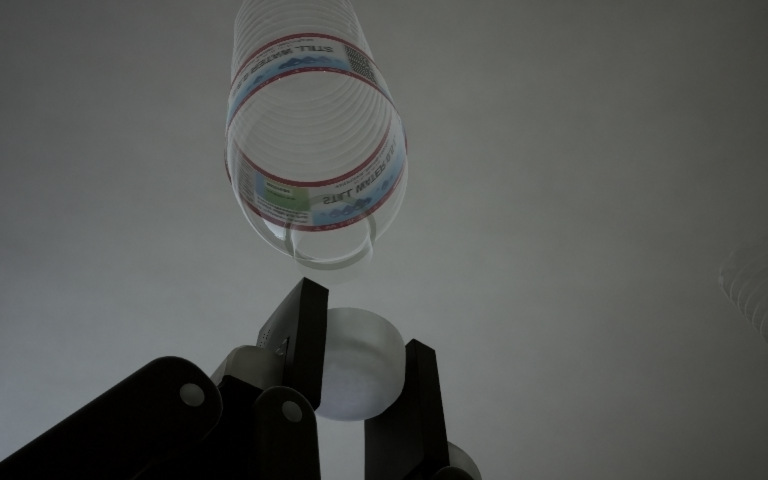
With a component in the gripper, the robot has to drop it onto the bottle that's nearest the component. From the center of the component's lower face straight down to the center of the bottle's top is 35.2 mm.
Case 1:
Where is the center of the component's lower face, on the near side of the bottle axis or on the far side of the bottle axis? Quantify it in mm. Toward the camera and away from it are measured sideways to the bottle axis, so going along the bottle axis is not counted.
far side, 2.1 mm
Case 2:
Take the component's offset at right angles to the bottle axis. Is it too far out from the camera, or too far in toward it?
Too far out from the camera, 2.1 mm.
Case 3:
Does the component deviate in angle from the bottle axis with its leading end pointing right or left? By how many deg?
right, 10°
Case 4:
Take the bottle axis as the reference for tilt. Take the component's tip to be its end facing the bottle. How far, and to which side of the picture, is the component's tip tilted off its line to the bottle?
10° to the right
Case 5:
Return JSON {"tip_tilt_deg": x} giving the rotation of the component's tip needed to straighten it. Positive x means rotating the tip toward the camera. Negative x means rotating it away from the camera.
{"tip_tilt_deg": 3}
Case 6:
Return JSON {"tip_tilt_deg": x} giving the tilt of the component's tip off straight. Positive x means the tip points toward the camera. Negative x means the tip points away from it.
{"tip_tilt_deg": -3}
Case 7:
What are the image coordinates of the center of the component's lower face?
x=347, y=349
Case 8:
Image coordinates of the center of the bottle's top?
x=333, y=255
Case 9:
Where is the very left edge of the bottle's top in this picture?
x=294, y=261
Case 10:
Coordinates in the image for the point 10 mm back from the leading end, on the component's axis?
x=345, y=380
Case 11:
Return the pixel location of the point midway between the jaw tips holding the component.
x=348, y=336
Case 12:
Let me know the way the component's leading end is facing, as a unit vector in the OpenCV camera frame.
[0.01, -0.57, 0.82]
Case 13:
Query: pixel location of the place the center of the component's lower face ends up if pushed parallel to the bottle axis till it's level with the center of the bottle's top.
x=333, y=260
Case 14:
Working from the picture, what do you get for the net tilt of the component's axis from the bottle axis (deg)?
10°
